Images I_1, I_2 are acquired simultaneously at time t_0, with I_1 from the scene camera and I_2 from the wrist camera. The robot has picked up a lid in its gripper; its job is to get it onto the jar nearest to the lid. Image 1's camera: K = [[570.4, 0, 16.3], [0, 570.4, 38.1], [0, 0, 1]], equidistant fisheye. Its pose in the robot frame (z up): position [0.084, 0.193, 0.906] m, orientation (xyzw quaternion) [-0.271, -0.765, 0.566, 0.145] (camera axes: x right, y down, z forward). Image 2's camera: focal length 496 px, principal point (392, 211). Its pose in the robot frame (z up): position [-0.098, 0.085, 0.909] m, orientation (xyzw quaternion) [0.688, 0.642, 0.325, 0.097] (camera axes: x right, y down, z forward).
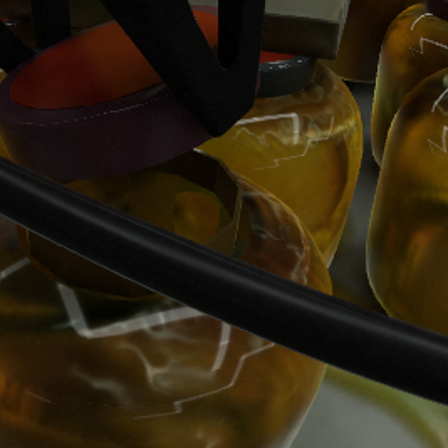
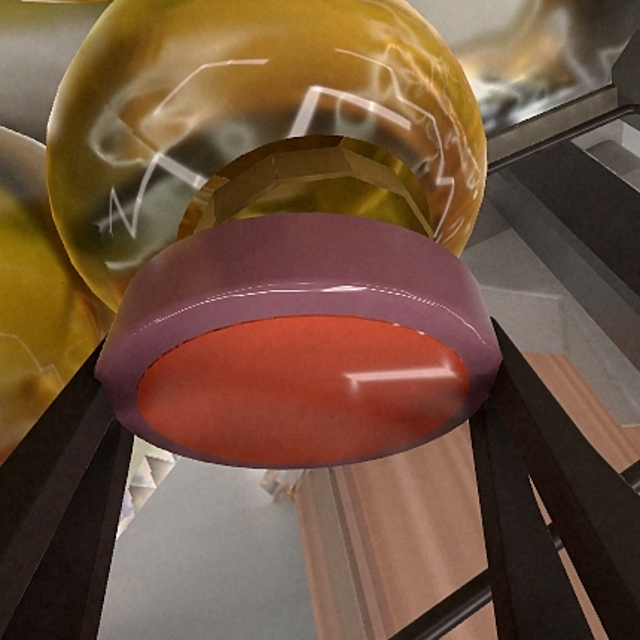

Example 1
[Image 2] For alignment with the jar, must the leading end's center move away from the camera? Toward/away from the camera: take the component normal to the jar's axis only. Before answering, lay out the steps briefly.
Image 2: leading end at (312, 335), jar at (319, 278)
Image 1: leading end at (130, 103), jar at (132, 189)
Let g be the gap along the axis, d the offset away from image 2's camera, and s the offset to the right in image 2
s ≈ -5.2 mm
In image 2 it looks 10.7 mm out along the axis: 0.68 g + 0.73 d + 0.02 s = 10.7
In image 1 it looks 23.5 mm out along the axis: 0.83 g - 0.46 d - 0.33 s = 23.5
Solving: g = 22.7 mm, d = -6.4 mm
Final answer: Yes
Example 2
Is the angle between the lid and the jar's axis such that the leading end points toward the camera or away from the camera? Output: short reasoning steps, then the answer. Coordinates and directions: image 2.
Leading end at (312, 335)
10 mm back along its center line: (311, 380)
If it were straight, that would be at (322, 373)
The difference has a component of 4.5 px away from the camera
At about 3.2 px/mm, that's 4.5 / 3.2 = 1.4 mm
Its back end leans asin(1.4 / 10) = 8° that way, so its leading end points toward the camera
Final answer: Toward
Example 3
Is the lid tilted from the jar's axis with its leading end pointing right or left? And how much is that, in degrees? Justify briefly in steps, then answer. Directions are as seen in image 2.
Leading end at (312, 335)
10 mm back along its center line: (311, 380)
If it were straight, that would be at (322, 373)
The difference has a component of 12.6 px left
At about 5.34 px/mm, that's 12.6 / 5.34 = 2.4 mm
Its back end leans asin(2.4 / 10) = 14° that way, so its leading end points right
Final answer: Right, 14 degrees
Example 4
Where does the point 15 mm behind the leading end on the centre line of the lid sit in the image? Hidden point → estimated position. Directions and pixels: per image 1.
(114, 53)
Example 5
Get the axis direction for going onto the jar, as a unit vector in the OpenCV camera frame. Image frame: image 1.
[0.09, 0.94, 0.32]
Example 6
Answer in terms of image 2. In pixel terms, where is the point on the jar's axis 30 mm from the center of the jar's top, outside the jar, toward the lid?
(350, 373)
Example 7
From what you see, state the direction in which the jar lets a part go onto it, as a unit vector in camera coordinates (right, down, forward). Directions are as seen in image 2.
[-0.32, -0.55, 0.77]
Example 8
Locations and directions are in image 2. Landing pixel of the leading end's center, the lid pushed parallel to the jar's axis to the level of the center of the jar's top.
(293, 265)
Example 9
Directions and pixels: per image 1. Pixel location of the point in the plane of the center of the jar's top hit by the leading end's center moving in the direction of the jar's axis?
(130, 173)
